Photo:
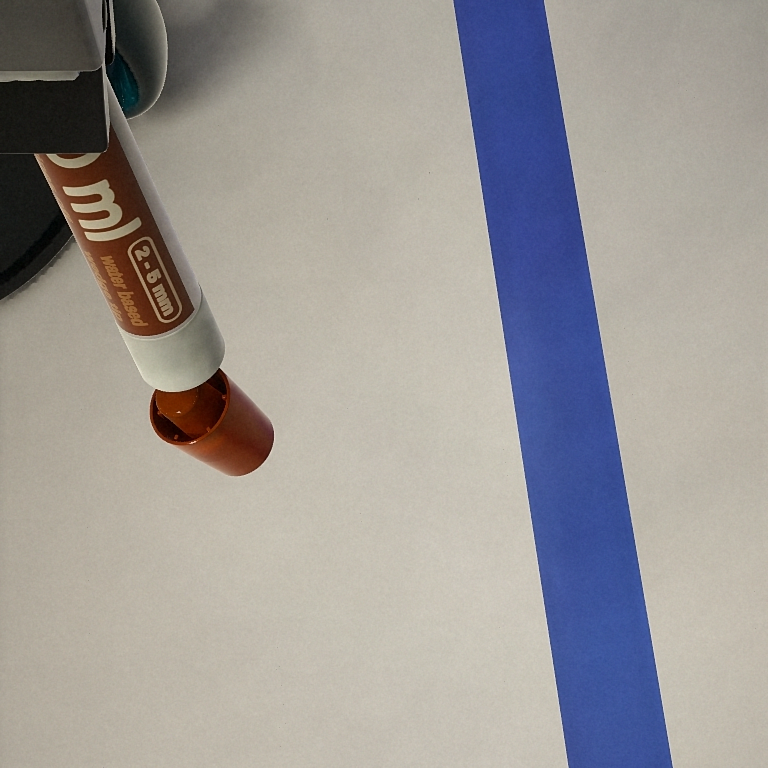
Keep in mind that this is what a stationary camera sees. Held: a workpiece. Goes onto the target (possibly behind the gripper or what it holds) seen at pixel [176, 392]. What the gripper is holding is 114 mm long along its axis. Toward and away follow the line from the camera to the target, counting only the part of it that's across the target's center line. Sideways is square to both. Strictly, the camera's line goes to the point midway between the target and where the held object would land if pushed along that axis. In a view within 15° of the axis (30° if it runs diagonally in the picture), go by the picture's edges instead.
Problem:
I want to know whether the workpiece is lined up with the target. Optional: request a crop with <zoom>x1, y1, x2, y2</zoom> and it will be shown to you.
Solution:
<zoom>60, 210, 280, 430</zoom>
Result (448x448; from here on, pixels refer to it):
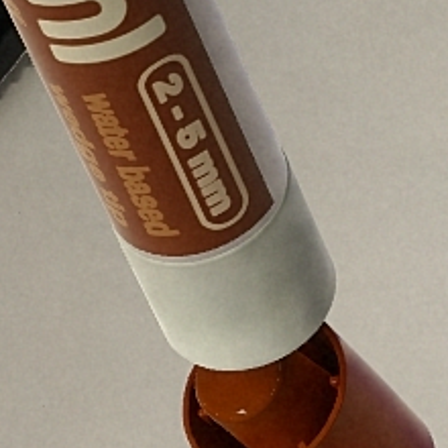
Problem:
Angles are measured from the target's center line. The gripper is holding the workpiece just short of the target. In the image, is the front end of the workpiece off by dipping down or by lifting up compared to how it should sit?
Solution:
down
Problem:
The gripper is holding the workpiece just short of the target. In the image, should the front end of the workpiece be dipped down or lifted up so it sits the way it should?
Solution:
up
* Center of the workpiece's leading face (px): [249, 299]
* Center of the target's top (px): [236, 371]
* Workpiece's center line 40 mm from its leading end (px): [122, 24]
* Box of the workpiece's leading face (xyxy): [162, 229, 337, 372]
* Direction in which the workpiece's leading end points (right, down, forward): [0.23, 0.61, 0.76]
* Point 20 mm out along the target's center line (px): [133, 293]
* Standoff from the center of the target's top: 4.3 mm
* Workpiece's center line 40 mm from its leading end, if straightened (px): [34, 132]
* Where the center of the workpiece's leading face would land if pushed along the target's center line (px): [271, 316]
